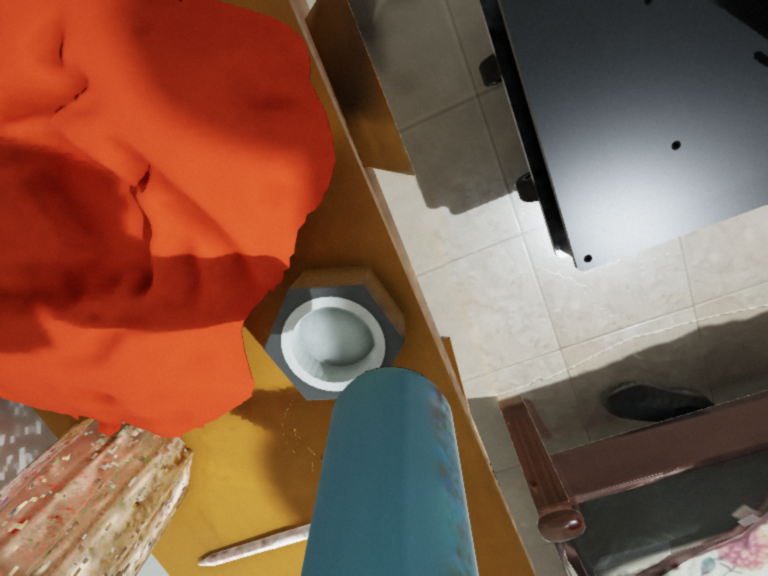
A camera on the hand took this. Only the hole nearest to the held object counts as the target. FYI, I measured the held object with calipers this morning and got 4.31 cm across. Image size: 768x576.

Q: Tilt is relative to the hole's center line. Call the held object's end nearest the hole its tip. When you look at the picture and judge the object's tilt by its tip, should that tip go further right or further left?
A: The tip should go further right.
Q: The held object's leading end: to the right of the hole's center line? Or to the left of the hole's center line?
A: Right
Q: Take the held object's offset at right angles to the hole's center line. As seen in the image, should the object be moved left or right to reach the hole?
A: Left
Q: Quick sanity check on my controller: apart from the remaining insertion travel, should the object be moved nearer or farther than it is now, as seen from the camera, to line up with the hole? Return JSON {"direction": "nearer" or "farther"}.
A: {"direction": "farther"}
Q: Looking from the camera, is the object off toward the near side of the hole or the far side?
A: Near side
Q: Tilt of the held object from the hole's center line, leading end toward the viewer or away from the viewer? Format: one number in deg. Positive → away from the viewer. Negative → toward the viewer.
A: -6
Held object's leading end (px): [391, 407]
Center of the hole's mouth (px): [332, 346]
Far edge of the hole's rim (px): [326, 381]
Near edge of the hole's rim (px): [340, 307]
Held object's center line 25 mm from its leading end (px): [391, 462]
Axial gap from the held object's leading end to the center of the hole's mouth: 74.5 mm
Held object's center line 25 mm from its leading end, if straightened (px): [389, 456]
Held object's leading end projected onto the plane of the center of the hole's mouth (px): [395, 326]
